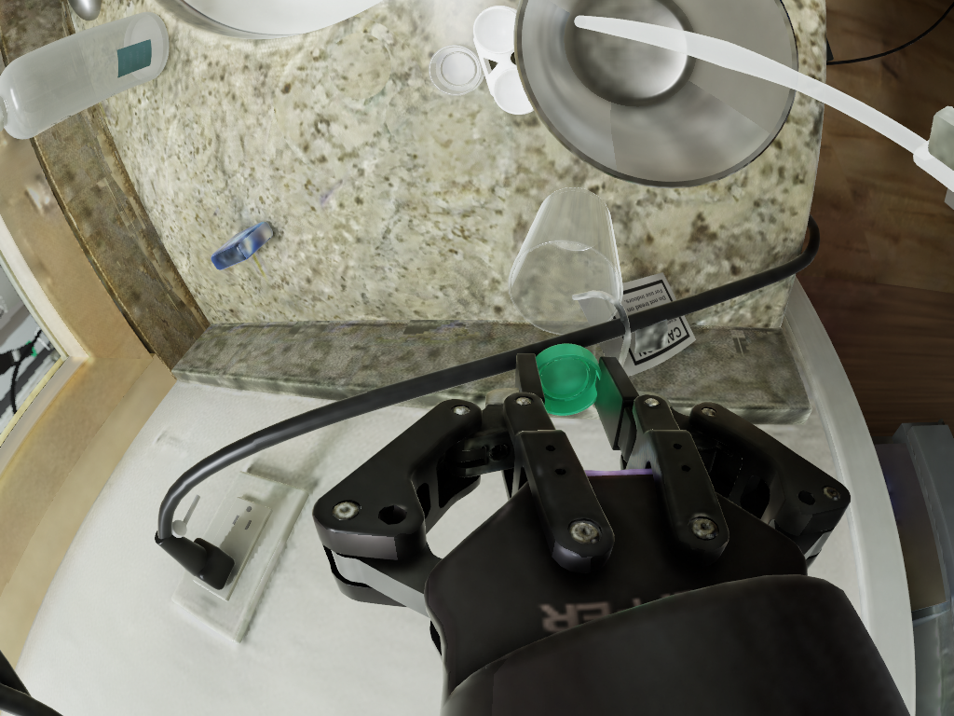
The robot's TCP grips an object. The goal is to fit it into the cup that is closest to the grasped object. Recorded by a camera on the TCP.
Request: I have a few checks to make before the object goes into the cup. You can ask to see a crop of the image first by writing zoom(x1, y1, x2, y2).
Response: zoom(440, 170, 670, 400)
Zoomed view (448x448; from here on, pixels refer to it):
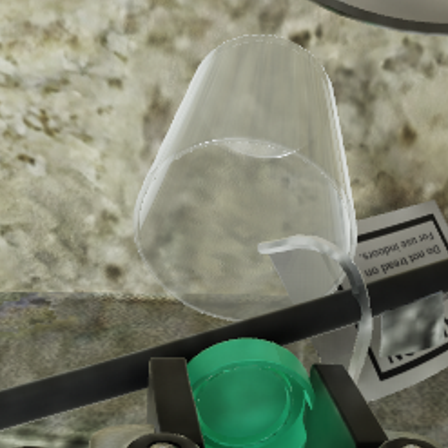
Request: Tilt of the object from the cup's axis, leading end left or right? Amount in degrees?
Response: left, 12 deg
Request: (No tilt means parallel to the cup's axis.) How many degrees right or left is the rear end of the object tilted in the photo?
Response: 12° right.
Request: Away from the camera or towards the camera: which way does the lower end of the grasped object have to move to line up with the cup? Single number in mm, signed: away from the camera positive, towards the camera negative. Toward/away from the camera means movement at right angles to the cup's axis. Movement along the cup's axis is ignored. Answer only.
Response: -16
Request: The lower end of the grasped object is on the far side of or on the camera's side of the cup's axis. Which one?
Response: far side
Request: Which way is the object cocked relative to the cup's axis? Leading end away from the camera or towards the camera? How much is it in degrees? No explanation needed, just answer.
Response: away, 13 deg
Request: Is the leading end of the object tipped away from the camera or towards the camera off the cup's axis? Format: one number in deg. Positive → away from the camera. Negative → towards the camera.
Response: 13
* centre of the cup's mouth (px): (243, 237)
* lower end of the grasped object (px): (241, 397)
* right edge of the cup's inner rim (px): (349, 253)
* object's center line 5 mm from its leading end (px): (244, 410)
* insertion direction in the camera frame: [0.24, -0.69, 0.68]
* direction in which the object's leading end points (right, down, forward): [0.05, -0.54, 0.84]
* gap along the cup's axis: 35 mm
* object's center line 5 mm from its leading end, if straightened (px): (238, 414)
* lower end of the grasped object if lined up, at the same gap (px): (228, 337)
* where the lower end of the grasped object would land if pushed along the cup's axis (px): (255, 294)
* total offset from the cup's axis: 17 mm
